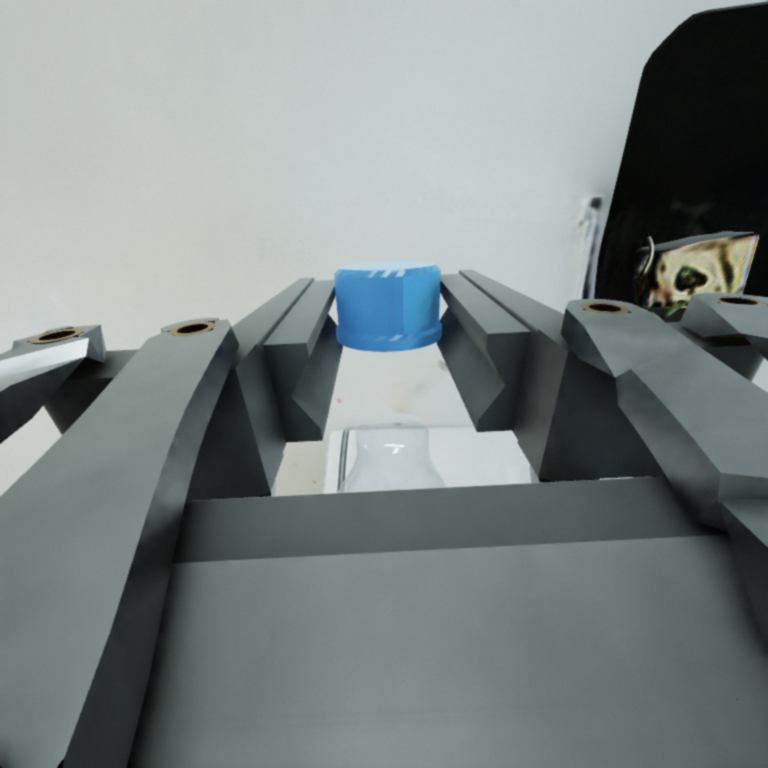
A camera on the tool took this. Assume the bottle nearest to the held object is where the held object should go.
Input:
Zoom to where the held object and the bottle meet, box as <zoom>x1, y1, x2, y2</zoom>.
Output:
<zoom>220, 190, 530, 500</zoom>
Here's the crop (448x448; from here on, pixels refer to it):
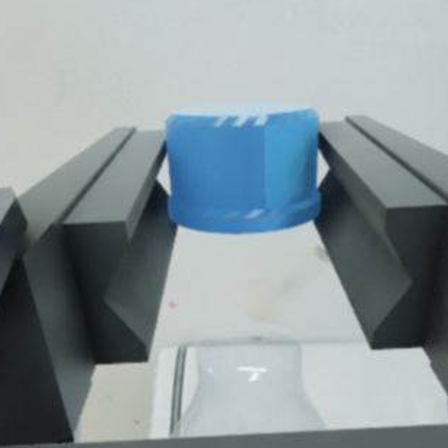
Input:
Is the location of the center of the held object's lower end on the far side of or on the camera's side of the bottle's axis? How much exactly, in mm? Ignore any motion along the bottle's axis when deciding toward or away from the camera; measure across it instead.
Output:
far side, 2.4 mm
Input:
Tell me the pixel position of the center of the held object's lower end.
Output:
[244, 209]
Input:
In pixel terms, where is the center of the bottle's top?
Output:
[248, 347]
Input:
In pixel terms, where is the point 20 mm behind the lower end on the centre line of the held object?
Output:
[241, 113]
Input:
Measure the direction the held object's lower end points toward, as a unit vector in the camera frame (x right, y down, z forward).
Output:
[0.04, 0.91, 0.41]
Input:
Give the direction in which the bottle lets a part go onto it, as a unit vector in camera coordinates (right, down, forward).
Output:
[0.04, 0.91, 0.42]
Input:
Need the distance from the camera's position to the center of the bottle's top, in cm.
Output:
11.8 cm
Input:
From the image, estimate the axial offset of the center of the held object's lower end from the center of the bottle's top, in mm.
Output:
33.9 mm
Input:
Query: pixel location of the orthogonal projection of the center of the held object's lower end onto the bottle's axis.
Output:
[244, 213]
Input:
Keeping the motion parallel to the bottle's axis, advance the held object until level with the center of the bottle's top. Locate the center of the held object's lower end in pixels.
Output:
[248, 342]
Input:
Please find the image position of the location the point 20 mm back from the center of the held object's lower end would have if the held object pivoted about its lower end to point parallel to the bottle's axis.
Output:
[241, 113]
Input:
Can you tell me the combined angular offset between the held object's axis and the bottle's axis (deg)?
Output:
0°
